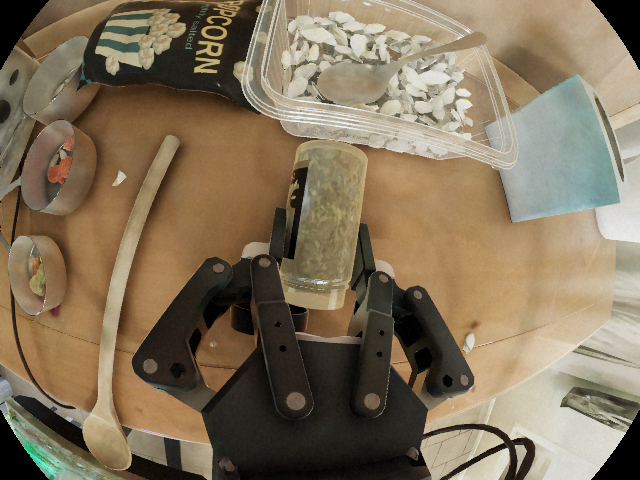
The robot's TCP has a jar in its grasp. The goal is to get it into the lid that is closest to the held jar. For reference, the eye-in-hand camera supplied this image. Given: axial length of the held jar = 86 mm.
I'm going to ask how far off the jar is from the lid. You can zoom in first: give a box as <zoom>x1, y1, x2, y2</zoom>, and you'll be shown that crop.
<zoom>170, 110, 410, 350</zoom>
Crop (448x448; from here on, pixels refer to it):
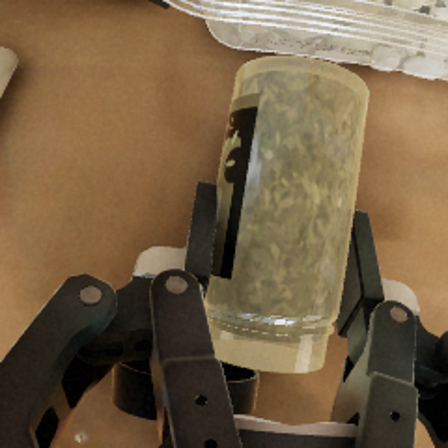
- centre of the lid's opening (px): (186,364)
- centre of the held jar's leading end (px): (262,354)
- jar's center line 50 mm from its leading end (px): (286,191)
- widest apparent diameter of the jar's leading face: 124 px
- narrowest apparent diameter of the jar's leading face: 28 px
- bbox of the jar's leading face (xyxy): [200, 339, 323, 373]
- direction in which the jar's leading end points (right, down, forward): [-0.15, 0.99, -0.02]
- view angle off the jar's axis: 77°
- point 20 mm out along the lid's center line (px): (193,300)
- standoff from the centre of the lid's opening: 6 mm
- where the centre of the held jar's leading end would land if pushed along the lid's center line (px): (259,373)
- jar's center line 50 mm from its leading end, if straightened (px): (281,193)

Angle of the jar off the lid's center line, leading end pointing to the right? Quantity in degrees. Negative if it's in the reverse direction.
-1

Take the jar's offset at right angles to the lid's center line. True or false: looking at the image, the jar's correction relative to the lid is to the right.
False

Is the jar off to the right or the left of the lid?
It's off to the right.

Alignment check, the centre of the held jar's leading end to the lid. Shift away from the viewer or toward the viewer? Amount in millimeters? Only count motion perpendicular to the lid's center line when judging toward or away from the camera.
Unclear from this view: somewhere between 9 mm toward and 3 mm away. A closer look or another angle would help.

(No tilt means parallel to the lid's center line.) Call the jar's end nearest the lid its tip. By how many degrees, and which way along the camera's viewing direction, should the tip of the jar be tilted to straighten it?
4° toward the camera

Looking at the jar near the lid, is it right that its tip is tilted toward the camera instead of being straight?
No
